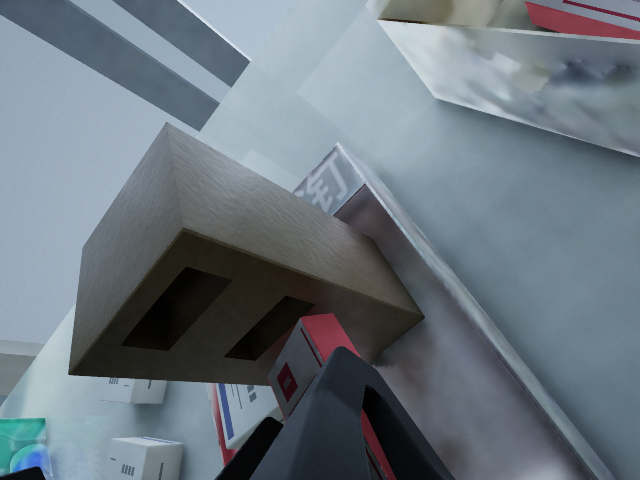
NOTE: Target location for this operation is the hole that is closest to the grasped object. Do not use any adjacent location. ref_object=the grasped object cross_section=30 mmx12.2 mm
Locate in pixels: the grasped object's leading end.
(298, 345)
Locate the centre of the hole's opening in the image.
(269, 330)
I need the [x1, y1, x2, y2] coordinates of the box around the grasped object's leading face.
[266, 312, 332, 377]
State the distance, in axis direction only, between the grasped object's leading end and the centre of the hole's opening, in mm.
4.2 mm
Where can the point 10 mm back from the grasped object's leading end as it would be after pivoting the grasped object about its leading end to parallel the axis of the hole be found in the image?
(309, 374)
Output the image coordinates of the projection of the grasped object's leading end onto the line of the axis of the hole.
(272, 342)
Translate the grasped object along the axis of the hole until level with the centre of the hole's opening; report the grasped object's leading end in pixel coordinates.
(294, 334)
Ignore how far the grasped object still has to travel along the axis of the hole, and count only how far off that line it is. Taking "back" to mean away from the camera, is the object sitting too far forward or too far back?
too far back
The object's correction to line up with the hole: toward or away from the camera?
Toward
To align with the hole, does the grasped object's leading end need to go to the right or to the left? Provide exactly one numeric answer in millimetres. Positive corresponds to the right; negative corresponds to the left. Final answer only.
-7.2
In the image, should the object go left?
Yes
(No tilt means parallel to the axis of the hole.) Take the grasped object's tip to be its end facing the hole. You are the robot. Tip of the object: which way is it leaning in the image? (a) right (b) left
b
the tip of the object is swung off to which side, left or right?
left
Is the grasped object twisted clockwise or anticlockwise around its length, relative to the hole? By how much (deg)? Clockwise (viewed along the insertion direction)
anticlockwise, 18 deg
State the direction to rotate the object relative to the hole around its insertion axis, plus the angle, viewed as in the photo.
clockwise, 18°
